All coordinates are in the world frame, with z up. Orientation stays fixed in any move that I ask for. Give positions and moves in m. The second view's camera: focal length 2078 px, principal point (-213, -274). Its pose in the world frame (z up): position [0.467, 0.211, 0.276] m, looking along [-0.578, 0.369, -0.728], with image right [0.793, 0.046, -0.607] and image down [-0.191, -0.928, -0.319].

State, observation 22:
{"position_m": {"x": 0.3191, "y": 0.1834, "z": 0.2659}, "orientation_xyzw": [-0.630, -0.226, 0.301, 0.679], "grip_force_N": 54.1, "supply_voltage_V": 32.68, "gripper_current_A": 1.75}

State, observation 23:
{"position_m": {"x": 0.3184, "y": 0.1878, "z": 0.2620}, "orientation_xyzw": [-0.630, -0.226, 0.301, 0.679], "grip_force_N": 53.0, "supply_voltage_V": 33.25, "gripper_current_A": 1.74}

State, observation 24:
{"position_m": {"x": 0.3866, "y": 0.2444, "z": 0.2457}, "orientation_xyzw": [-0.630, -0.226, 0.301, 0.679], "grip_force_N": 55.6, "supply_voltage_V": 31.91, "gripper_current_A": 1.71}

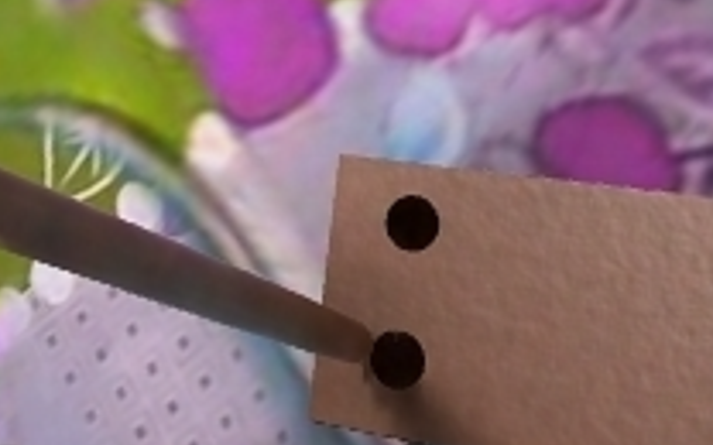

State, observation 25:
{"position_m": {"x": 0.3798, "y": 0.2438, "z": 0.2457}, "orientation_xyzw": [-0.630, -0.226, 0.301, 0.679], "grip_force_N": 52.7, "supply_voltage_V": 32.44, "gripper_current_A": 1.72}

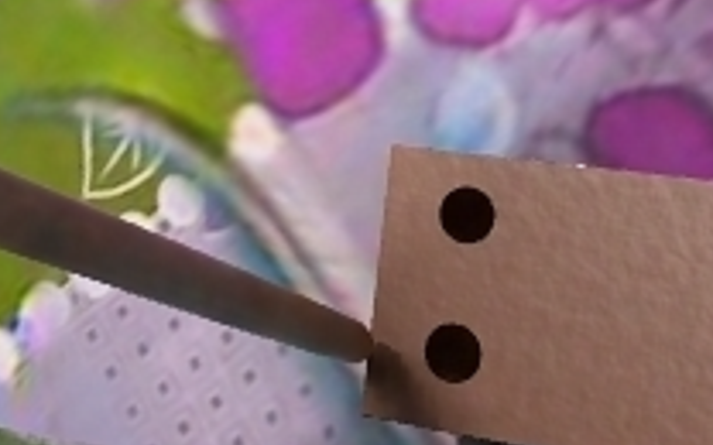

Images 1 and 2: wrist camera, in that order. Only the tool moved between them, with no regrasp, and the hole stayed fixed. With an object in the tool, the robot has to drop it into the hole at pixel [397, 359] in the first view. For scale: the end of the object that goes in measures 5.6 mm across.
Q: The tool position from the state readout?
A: {"x": 0.3798, "y": 0.2438, "z": 0.2457}
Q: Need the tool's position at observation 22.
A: {"x": 0.3191, "y": 0.1834, "z": 0.2659}
